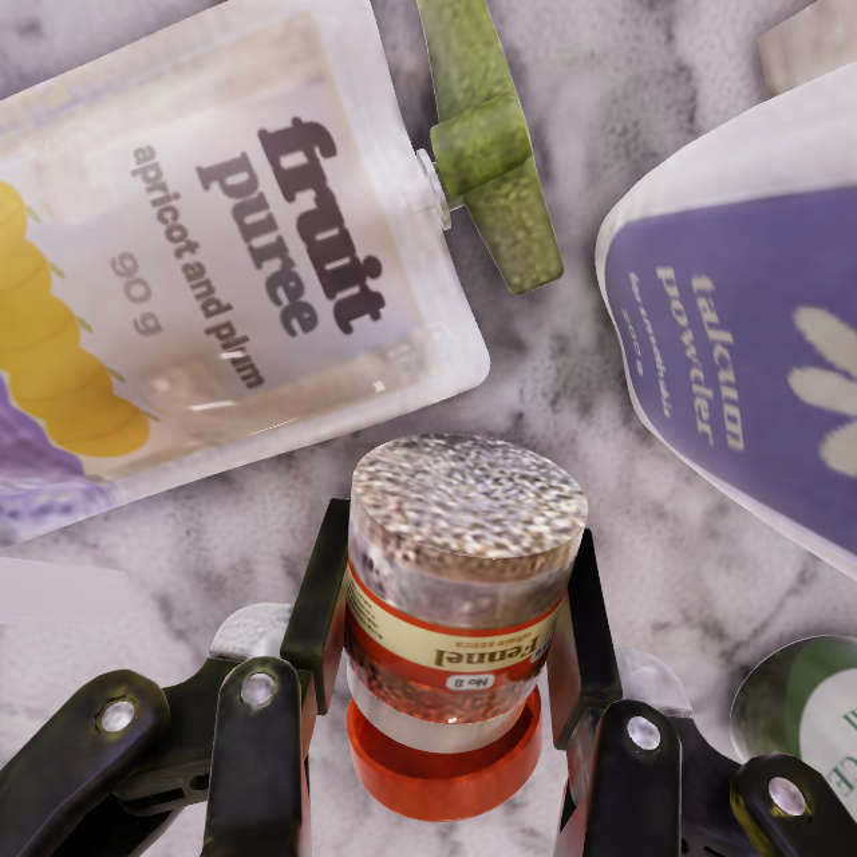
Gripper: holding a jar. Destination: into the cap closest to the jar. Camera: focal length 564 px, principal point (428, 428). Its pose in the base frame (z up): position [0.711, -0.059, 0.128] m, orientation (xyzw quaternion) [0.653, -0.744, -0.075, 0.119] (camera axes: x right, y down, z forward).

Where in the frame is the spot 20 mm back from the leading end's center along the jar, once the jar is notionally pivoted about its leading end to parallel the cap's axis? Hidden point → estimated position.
(426, 588)
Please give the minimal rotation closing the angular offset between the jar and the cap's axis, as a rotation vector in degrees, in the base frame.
[0, 11, 13]
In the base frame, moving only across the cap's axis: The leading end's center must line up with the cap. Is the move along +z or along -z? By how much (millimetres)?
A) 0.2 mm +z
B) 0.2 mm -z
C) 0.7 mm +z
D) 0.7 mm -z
C
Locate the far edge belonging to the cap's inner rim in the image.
(434, 643)
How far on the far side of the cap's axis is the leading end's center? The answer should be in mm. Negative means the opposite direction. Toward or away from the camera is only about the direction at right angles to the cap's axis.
+0.7
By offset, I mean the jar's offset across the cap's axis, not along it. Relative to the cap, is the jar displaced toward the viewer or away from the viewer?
Away from the viewer
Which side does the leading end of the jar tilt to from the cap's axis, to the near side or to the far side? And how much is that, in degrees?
11° to the far side
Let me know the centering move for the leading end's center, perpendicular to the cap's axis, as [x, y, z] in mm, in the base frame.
[0.0, -0.1, 0.7]
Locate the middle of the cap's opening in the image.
(442, 700)
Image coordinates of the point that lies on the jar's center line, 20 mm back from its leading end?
(449, 598)
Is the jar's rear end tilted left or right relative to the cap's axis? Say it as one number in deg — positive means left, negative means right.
-13
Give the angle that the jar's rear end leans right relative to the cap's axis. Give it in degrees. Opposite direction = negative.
+13
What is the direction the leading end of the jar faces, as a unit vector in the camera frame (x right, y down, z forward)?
[-0.12, 0.90, 0.43]
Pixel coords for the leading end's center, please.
(437, 667)
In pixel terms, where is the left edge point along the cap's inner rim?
(351, 714)
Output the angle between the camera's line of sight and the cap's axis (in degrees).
49
